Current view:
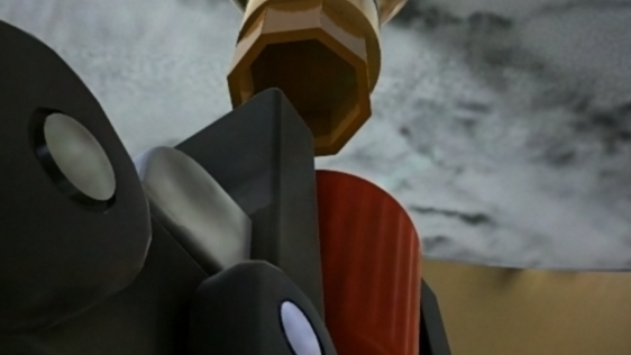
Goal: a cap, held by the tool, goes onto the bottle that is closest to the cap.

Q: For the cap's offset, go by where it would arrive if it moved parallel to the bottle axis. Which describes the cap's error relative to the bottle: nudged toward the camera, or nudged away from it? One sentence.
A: It's nudged away from the camera.
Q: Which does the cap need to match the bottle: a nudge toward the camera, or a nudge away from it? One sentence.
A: It needs a nudge toward the camera.
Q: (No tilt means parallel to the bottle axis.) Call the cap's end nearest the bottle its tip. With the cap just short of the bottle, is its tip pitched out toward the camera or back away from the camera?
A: Out toward the camera
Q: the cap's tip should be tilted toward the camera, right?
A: no
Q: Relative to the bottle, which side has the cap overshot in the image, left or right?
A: Right
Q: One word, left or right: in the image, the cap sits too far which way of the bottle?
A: right
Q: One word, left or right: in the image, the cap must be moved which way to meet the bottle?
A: left
